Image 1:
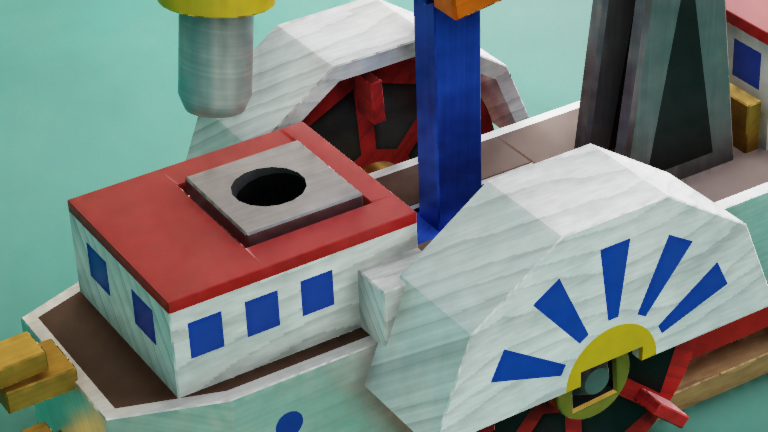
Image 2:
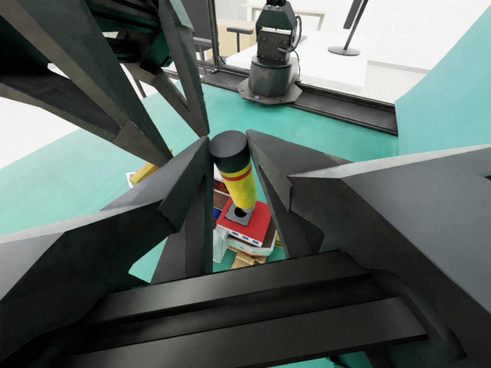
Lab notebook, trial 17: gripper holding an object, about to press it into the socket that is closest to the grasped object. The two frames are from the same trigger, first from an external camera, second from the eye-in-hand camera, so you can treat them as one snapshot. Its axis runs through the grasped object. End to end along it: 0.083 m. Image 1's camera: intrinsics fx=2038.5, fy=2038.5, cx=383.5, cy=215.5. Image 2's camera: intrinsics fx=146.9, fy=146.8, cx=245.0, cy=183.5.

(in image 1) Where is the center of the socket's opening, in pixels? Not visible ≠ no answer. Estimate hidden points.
[268, 186]
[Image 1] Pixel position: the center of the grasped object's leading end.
[214, 107]
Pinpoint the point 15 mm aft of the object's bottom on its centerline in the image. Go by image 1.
[216, 32]
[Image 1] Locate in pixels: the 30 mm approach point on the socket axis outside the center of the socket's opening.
[258, 50]
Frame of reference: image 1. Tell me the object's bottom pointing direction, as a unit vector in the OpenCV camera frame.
[-0.05, 0.92, 0.38]
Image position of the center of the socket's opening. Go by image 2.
[240, 211]
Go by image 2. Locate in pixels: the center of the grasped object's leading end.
[248, 207]
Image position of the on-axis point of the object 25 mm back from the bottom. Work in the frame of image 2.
[244, 195]
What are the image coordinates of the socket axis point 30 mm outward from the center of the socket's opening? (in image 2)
[240, 197]
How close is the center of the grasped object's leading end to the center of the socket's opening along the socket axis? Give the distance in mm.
19.8 mm
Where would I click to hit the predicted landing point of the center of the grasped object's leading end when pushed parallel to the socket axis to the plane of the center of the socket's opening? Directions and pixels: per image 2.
[247, 215]
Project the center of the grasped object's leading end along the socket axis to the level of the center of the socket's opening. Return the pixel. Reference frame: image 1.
[223, 196]
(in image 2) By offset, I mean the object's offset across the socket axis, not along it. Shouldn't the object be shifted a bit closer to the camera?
No
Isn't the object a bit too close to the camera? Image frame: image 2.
Yes
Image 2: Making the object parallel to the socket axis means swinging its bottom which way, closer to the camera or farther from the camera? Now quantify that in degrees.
2° closer
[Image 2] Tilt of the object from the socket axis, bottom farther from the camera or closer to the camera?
farther
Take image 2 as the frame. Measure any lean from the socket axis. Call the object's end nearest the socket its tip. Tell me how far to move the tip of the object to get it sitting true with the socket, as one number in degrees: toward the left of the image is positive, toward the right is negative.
10°
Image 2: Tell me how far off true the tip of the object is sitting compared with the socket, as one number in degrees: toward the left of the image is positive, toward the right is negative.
-10°
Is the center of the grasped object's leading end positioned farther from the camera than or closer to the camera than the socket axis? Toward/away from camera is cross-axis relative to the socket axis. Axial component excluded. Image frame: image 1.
closer
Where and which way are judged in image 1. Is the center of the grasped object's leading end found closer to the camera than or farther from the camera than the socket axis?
closer
